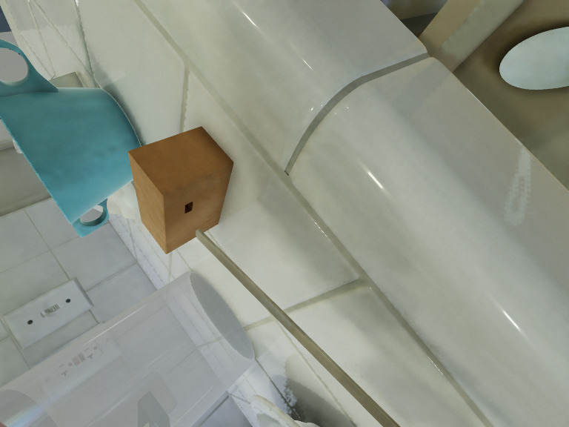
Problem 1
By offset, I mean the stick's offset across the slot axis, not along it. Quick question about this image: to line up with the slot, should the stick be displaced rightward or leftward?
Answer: It should be displaced rightward.
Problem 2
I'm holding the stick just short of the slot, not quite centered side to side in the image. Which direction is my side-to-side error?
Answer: Leftward.
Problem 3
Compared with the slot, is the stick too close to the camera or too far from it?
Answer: Too close
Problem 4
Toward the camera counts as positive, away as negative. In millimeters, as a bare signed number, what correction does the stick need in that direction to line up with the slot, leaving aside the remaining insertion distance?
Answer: -15.2
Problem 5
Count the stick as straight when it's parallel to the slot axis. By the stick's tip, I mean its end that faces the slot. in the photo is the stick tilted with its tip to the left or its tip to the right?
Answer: left
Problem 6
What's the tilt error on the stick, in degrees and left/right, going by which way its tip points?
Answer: 6° left
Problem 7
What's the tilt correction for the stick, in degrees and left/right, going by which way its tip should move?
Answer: 6° right
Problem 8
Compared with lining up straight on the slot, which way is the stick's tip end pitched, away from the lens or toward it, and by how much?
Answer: Away from the lens, 12°
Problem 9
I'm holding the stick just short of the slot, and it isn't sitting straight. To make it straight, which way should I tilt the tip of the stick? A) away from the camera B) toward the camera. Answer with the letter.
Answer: B
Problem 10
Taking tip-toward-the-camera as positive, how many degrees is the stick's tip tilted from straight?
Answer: -12 degrees
